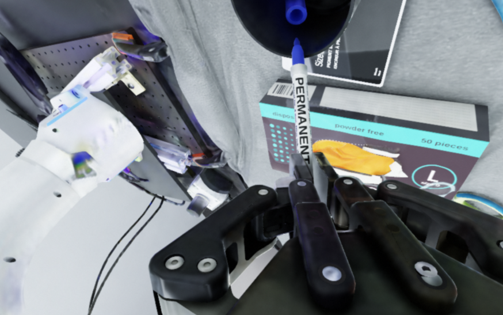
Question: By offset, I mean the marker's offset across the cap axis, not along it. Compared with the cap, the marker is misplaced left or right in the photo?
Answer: Left
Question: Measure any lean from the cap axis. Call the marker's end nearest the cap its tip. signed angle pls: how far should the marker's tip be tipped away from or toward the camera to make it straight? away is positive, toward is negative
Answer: +18.5°
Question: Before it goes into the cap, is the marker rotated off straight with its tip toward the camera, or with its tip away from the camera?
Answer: It's rotated with its tip toward the camera.
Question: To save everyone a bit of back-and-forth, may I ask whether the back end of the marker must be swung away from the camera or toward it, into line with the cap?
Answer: Toward
